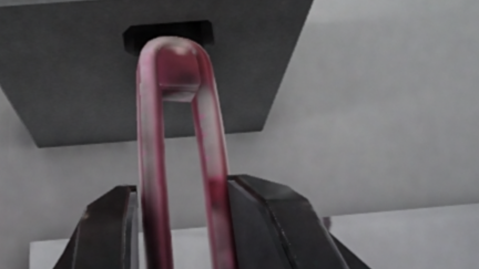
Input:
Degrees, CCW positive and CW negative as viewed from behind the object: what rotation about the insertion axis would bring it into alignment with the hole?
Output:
13°

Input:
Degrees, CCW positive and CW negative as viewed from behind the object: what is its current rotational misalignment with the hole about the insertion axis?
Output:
-13°

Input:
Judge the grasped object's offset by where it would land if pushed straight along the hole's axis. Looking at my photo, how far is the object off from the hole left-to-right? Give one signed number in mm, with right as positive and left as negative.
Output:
+1 mm

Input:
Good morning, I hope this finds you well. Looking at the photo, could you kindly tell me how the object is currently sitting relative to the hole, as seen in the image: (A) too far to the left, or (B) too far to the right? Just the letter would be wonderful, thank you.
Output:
B

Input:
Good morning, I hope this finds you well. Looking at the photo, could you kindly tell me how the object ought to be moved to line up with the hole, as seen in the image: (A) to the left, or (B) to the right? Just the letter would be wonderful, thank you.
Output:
A

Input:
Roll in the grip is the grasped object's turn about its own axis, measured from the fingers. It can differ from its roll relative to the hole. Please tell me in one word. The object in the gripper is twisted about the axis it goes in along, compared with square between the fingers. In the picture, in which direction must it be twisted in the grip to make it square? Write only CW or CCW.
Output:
CCW
